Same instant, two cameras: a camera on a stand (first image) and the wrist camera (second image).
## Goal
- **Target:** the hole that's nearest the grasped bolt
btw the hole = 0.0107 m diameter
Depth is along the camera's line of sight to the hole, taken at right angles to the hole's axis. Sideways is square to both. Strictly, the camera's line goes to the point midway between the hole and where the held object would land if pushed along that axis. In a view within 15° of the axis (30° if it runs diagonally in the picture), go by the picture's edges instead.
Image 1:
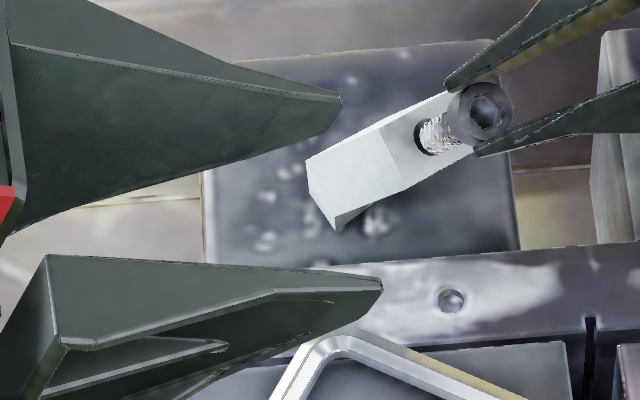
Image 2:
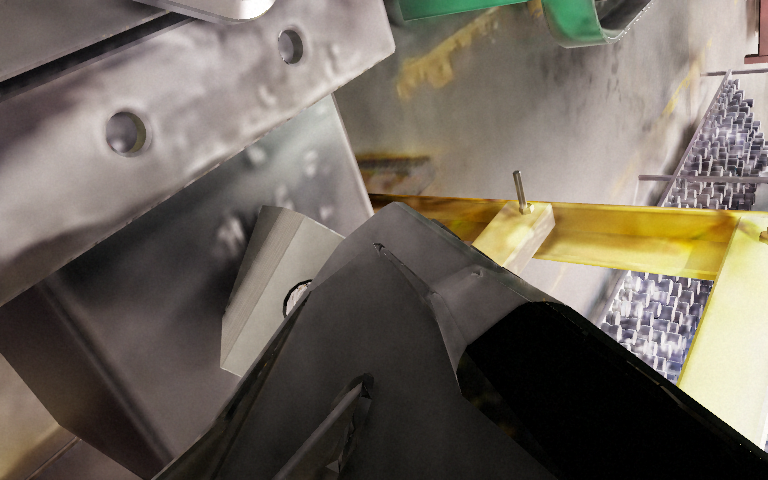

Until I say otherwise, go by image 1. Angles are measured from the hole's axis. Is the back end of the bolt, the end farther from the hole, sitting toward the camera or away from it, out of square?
Toward the camera

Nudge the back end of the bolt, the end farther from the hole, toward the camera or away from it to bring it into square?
Away from it
